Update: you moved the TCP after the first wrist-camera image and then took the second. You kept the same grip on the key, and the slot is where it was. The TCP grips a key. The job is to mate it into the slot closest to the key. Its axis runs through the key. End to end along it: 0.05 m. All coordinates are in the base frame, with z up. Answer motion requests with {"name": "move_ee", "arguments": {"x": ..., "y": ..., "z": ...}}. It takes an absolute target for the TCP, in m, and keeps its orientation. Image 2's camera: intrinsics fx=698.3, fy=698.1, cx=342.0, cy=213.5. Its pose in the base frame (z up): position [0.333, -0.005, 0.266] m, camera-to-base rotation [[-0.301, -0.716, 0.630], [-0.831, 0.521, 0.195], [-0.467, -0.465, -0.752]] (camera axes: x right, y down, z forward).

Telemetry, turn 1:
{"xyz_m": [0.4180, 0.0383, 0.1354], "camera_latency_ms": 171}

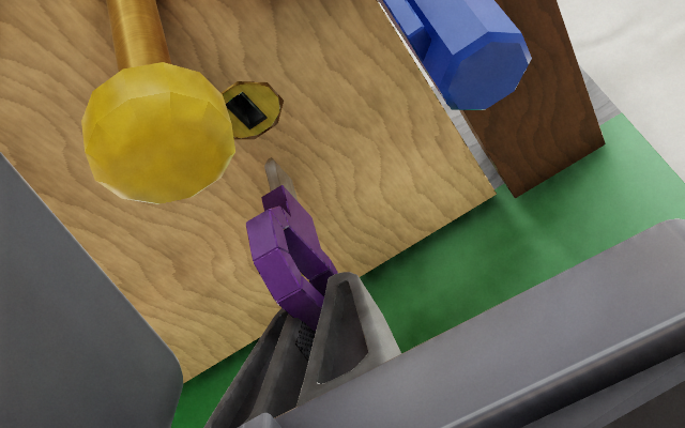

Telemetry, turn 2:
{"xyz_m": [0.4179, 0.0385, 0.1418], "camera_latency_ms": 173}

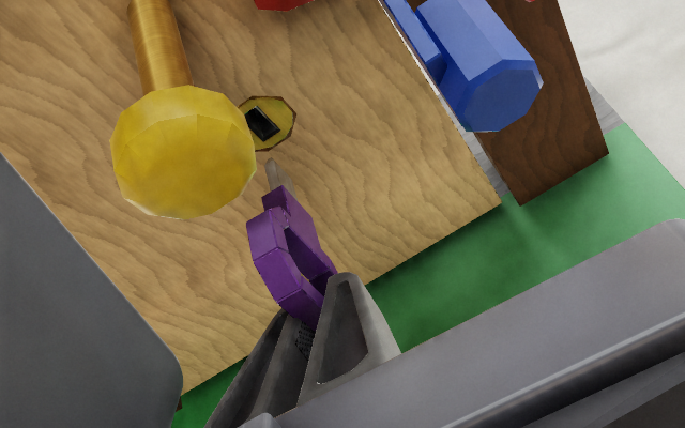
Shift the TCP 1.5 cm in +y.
{"name": "move_ee", "arguments": {"x": 0.4179, "y": 0.0535, "z": 0.1418}}

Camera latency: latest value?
173 ms
